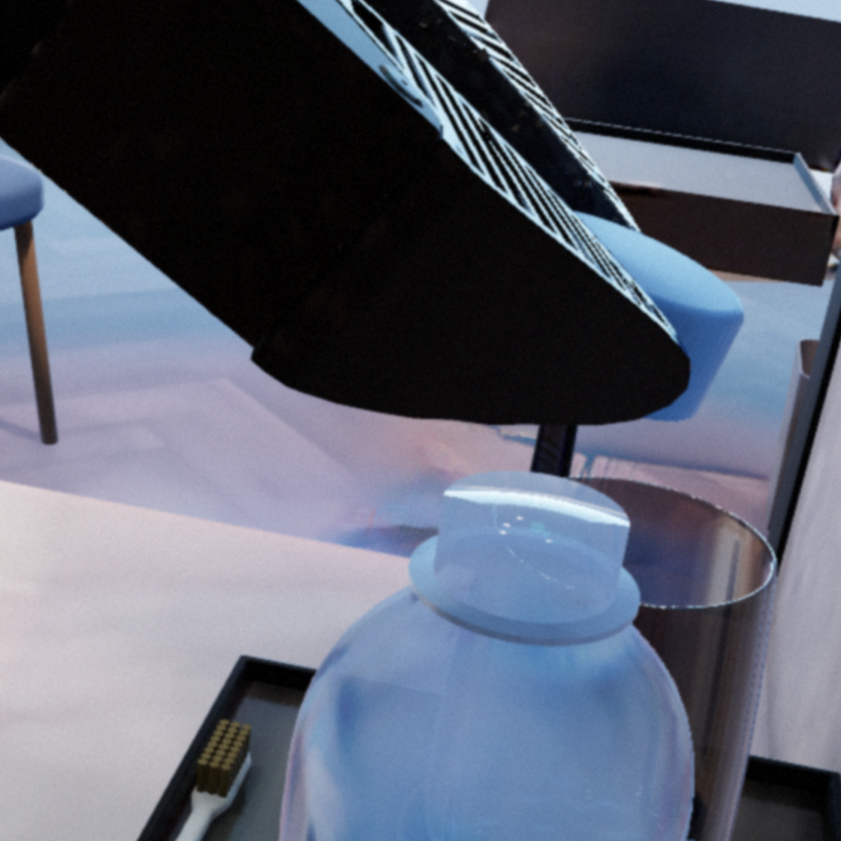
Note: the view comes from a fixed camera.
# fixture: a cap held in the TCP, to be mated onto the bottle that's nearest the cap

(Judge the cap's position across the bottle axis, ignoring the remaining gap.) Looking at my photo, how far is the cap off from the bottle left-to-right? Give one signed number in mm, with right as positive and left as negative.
+3.1 mm
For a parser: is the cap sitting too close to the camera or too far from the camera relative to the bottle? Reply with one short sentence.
It is too close to the camera.
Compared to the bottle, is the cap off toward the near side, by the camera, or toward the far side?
Toward the near side, 2.4 mm.
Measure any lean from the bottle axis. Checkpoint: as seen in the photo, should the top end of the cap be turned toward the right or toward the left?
left
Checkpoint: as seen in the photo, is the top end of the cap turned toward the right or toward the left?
right
